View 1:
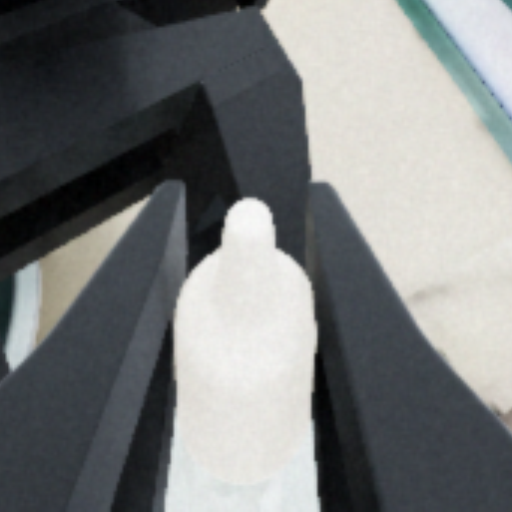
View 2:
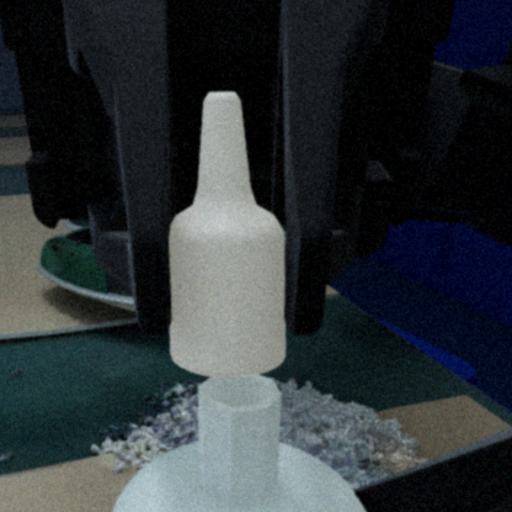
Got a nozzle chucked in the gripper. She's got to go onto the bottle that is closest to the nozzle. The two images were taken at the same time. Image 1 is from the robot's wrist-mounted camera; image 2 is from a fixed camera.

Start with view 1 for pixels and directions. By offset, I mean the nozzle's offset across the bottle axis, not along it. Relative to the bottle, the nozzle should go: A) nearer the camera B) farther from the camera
A
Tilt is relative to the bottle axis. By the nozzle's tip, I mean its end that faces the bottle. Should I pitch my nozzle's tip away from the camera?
No.
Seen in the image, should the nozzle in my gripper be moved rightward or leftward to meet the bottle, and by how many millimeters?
Leftward, 2 mm
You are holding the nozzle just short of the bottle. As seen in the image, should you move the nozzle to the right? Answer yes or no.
No
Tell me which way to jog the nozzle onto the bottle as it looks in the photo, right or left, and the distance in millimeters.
Left, 2 millimeters
